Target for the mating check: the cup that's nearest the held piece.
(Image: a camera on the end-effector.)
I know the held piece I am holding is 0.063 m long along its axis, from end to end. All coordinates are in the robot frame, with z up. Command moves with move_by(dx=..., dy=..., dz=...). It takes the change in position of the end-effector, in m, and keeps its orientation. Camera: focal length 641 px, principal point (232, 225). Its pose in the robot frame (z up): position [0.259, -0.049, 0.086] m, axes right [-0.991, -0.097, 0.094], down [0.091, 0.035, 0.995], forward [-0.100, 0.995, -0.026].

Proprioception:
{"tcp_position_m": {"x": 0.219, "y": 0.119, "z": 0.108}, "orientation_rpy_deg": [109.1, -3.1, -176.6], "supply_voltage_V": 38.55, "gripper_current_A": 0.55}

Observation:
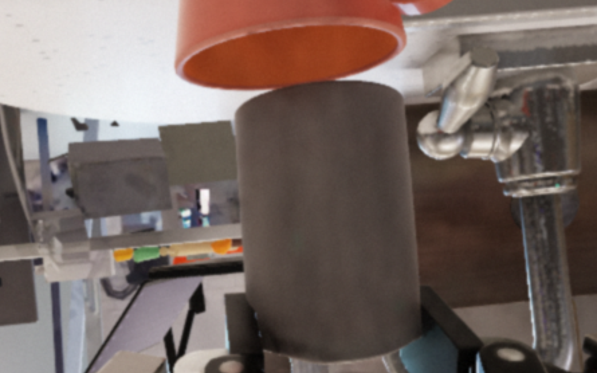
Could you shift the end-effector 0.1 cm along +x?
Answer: move_by(dx=0.001, dy=0.000, dz=0.000)
